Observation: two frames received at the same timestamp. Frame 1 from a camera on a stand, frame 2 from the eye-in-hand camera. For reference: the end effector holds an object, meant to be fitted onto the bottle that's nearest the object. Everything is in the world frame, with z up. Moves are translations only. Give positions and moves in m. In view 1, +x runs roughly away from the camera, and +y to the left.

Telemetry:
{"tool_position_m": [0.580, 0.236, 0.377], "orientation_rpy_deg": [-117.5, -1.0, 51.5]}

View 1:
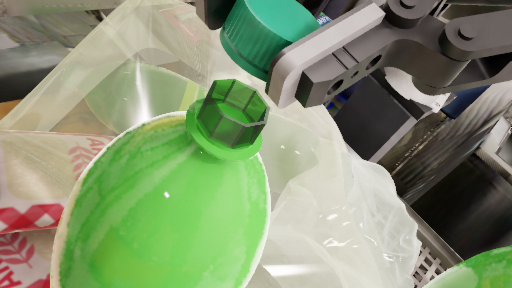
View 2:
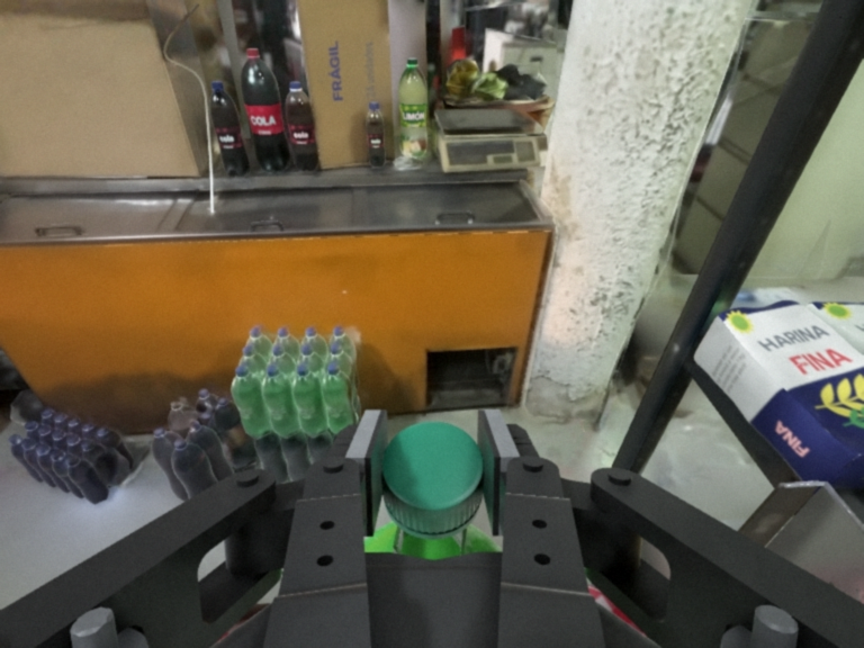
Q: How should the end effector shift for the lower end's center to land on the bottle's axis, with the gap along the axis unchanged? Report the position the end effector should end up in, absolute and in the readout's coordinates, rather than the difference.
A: [0.582, 0.234, 0.377]
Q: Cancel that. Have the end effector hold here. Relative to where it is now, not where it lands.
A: [0.000, 0.000, 0.000]
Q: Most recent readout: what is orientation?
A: [-117.5, -1.0, 51.5]
